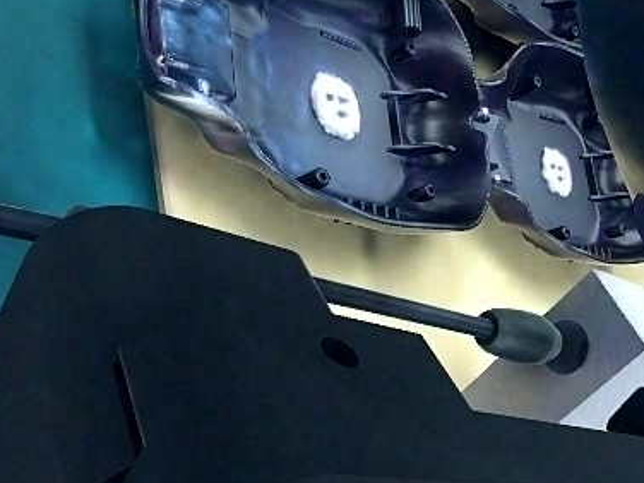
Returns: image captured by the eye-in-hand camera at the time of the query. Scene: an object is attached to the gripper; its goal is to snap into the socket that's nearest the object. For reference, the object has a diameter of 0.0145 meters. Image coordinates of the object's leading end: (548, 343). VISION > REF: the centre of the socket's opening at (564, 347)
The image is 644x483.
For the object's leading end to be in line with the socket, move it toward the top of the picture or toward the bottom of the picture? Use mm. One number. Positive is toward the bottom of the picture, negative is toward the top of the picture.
0.1

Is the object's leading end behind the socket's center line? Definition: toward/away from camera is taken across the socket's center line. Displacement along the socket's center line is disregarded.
yes

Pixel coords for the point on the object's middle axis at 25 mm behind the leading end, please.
(492, 331)

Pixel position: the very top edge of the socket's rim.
(570, 320)

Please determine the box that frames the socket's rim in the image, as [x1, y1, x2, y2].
[541, 320, 588, 374]

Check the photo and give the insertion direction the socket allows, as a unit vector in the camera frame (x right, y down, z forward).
[0.71, 0.19, 0.67]

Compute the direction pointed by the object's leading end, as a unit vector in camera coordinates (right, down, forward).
[0.72, 0.18, 0.67]

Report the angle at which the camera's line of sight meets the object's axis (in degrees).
36 degrees

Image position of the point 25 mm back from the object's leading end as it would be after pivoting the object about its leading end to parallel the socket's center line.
(492, 330)

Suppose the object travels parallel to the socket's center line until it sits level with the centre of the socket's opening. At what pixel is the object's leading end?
(553, 344)
